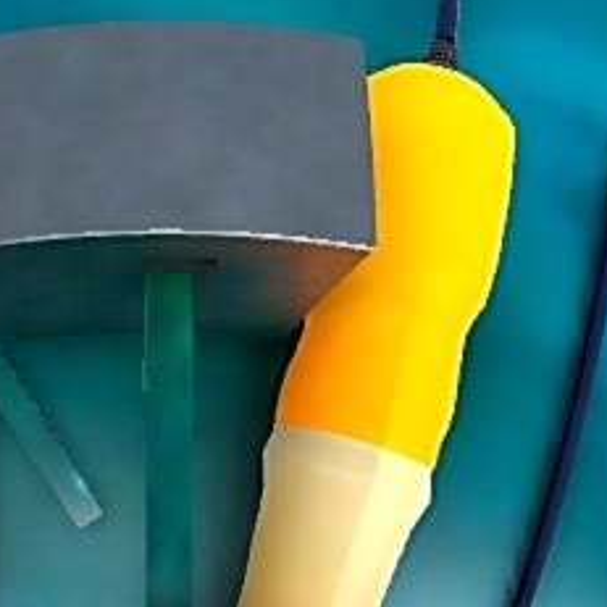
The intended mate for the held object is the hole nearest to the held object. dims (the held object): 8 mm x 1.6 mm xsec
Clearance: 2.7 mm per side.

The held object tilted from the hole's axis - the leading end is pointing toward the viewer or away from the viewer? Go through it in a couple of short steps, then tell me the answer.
If it were straight, the held object would be seen about 72° from end-on
It's seen about 67° from end-on
Its tail end leans 72 - 67 = 5° toward the viewer, so its leading end points away from the viewer
=> away

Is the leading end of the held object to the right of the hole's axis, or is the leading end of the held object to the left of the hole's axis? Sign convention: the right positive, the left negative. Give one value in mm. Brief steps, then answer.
Leading end at x=168, y=273, hole at x=179, y=264
Gap along the axis ≈ 0.6 mm
Pushed straight in, it lands at x=168, y=270
Its miss has a component of 10.9 px to the left
Scale that way ≈ 5.97 px/mm
Offset = 10.9 / 5.97 = 1.8 mm
=> -1.8

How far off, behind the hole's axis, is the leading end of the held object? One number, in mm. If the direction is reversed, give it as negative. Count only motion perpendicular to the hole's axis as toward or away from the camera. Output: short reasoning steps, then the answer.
Leading end at x=168, y=273, hole at x=179, y=264
Gap along the axis ≈ 0.6 mm
Pushed straight in, it lands at x=168, y=270
Its miss has a component of 6.3 px away from the viewer
Scale that way ≈ 1.73 px/mm
Offset = 6.3 / 1.73 = 3.6 mm
=> 3.6

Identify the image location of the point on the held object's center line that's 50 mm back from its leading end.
x=168, y=547

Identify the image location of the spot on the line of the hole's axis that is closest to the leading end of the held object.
x=179, y=267

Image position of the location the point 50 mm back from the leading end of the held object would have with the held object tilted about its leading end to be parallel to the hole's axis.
x=167, y=545
